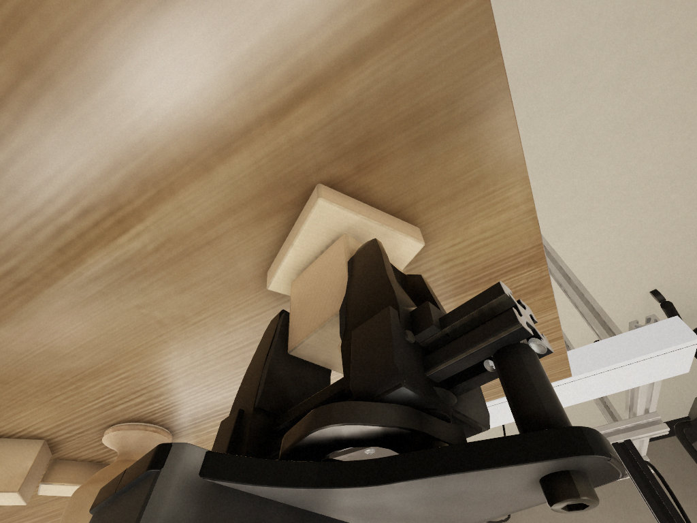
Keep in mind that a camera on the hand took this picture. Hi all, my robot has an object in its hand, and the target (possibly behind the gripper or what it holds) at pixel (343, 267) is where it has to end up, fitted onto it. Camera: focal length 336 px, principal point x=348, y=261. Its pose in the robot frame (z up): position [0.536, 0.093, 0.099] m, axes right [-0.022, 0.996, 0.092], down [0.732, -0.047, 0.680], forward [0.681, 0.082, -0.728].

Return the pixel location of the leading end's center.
x=347, y=277

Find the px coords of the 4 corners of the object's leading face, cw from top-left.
x=289, y=283, x=345, y=231, x=404, y=270, x=348, y=312

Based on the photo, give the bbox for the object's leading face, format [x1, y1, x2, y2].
[289, 231, 404, 312]

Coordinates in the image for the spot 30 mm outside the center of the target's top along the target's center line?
x=351, y=335

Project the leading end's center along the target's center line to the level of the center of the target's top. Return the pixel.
x=346, y=271

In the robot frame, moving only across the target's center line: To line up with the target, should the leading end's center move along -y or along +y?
-y

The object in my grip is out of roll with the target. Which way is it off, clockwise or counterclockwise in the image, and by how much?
Clockwise, by 12.0°.

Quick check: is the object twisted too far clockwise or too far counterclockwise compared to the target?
clockwise

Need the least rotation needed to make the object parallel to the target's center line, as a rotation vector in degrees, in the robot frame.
[0, 0, 0]

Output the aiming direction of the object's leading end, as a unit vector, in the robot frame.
[0.00, 0.01, -1.00]

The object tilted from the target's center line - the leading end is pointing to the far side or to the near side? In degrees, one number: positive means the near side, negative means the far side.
0.2

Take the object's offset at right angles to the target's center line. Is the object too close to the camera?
No.
